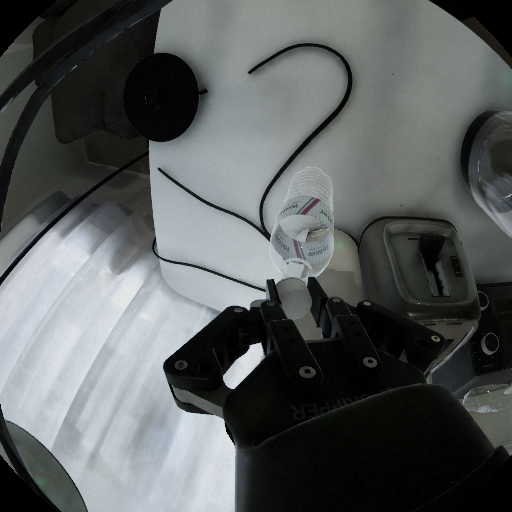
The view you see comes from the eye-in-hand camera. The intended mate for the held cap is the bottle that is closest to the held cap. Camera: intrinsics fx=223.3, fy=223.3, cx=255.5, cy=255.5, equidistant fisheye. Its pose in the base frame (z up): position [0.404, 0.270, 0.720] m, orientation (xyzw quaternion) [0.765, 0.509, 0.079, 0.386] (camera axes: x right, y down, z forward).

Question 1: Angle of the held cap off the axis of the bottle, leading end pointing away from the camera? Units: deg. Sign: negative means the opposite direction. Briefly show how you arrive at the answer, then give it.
Leading end at (289, 292)
10 mm back along its center line: (292, 299)
If it were straight, that would be at (287, 302)
The difference has a component of 2.7 px nearer to the camera
At about 0.77 px/mm, that's 2.7 / 0.77 = 3.5 mm
Its rear end leans asin(3.5 / 10) = 20° that way, so its leading end points further from the camera
Answer: 20

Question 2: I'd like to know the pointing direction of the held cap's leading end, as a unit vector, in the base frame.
[0.16, -0.43, -0.89]

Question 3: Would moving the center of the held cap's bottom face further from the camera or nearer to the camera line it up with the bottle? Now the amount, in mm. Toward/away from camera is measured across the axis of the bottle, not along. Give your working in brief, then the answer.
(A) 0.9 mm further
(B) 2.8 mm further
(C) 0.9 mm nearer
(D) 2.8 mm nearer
Leading end at (289, 292), bottle at (292, 285)
Gap along the axis ≈ 9.5 mm
Pushed straight on, it lands at (291, 283)
Its miss has a component of 2.2 px nearer to the camera
Scale that way ≈ 0.78 px/mm
Offset = 2.2 / 0.78 = 2.8 mm
Answer: B

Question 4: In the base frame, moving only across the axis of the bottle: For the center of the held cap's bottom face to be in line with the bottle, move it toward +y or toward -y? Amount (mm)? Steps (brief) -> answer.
Move to the right ≈ 1.2 mm, along [0.50, 0.87, 0.00]
Move further from the camera ≈ 2.8 mm, along [0.87, -0.50, 0.00]
y: 1.2 × 0.87 + 2.8 × -0.5 = -0.4 mm
Answer: 0.4 mm -y

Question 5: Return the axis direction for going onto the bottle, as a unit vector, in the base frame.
[0.00, 0.00, -1.00]

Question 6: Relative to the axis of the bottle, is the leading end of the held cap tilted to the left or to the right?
left

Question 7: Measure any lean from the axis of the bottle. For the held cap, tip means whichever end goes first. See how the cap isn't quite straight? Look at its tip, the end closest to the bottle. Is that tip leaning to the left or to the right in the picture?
Left
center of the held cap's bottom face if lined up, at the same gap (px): (290, 294)
